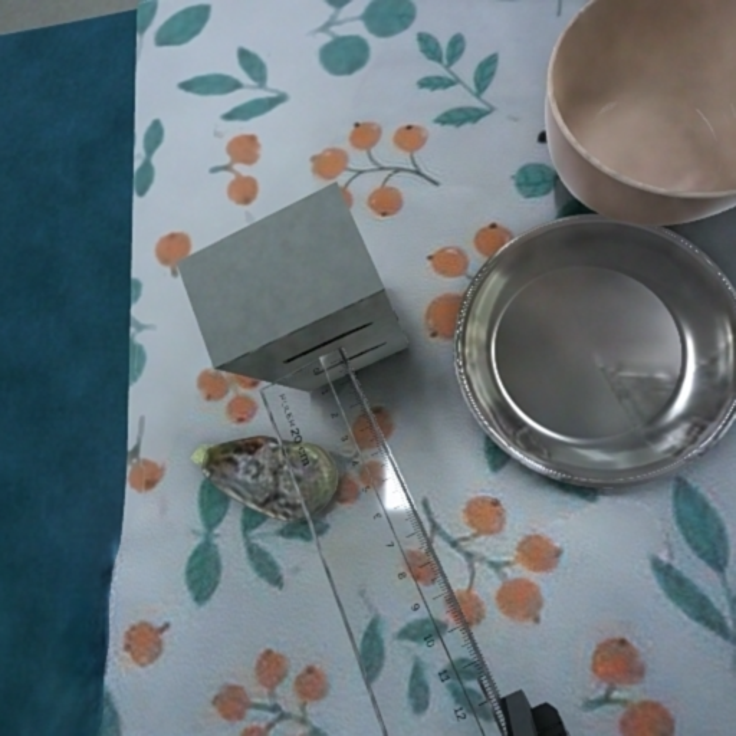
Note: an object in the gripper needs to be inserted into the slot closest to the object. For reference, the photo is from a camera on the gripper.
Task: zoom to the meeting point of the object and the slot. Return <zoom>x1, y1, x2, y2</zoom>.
<zoom>100, 270, 550, 720</zoom>
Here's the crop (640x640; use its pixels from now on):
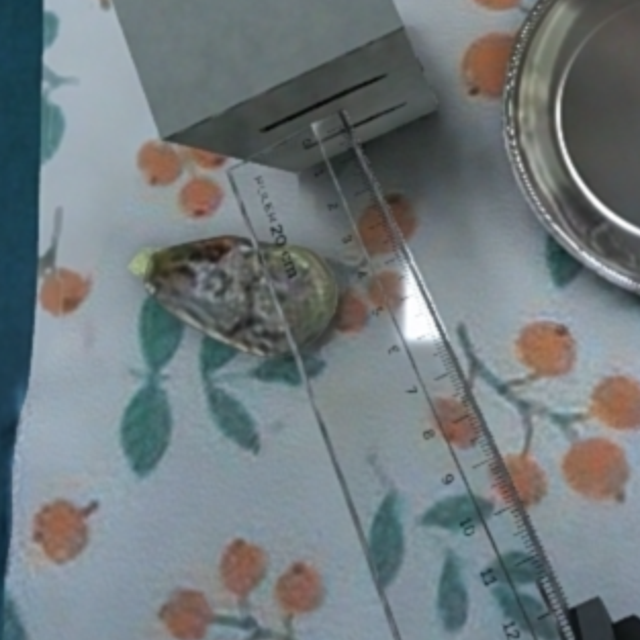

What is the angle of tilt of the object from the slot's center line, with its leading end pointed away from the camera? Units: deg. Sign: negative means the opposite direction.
12

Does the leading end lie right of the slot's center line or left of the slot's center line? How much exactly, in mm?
14.1 mm left

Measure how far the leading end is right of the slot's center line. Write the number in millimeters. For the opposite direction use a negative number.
-14.1

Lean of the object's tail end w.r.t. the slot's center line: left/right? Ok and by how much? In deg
1° right

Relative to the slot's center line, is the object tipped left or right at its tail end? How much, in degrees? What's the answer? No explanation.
1° right

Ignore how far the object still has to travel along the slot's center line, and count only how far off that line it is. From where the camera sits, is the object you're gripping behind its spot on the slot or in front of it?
In front

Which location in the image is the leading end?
[283, 138]

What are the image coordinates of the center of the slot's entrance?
[322, 103]

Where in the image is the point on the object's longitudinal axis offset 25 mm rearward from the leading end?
[315, 217]

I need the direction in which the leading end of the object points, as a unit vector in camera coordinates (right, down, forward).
[-0.40, -0.83, 0.38]

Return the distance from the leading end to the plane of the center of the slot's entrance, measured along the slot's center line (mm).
6.8

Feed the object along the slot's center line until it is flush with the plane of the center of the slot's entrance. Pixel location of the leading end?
[274, 116]

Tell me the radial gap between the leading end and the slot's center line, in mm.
14.9
